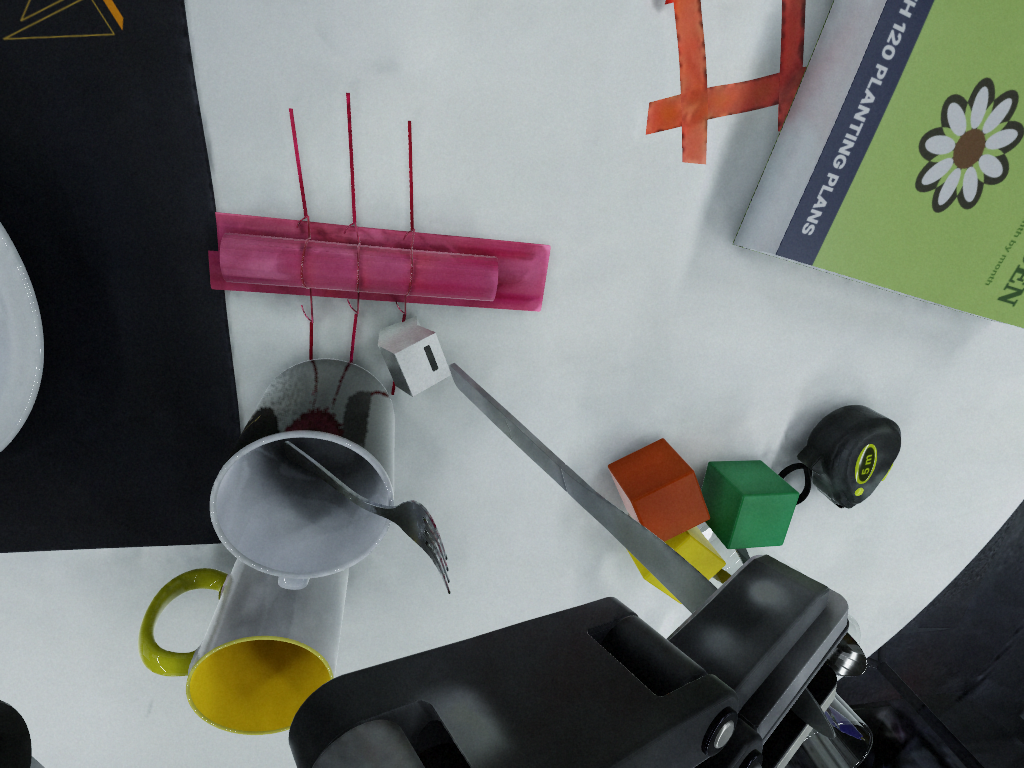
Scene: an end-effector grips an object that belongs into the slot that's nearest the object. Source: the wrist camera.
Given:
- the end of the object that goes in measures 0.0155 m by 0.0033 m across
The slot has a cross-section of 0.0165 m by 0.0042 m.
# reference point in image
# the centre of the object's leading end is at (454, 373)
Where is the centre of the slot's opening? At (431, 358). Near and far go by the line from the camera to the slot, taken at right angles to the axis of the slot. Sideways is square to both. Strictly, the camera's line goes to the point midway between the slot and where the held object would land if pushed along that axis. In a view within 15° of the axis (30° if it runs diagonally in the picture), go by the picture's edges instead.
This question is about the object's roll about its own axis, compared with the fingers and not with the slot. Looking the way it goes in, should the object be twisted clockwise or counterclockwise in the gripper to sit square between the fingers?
It should be twisted clockwise in the gripper.

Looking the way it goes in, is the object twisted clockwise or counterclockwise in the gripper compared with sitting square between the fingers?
It's twisted counterclockwise in the gripper.

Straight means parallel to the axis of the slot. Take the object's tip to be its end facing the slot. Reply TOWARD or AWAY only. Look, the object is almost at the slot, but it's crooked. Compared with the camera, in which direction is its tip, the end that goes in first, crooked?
AWAY

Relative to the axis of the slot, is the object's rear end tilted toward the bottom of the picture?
yes

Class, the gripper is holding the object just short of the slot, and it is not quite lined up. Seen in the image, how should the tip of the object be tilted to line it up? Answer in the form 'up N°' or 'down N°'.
down 7°
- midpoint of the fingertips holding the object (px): (799, 619)
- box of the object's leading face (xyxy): [447, 362, 460, 384]
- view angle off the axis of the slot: 30°
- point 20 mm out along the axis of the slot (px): (447, 366)
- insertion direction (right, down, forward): [-0.57, -0.26, 0.78]
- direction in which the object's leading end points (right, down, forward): [-0.44, -0.34, 0.83]
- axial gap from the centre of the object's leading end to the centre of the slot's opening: 31 mm
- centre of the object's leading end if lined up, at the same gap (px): (457, 371)
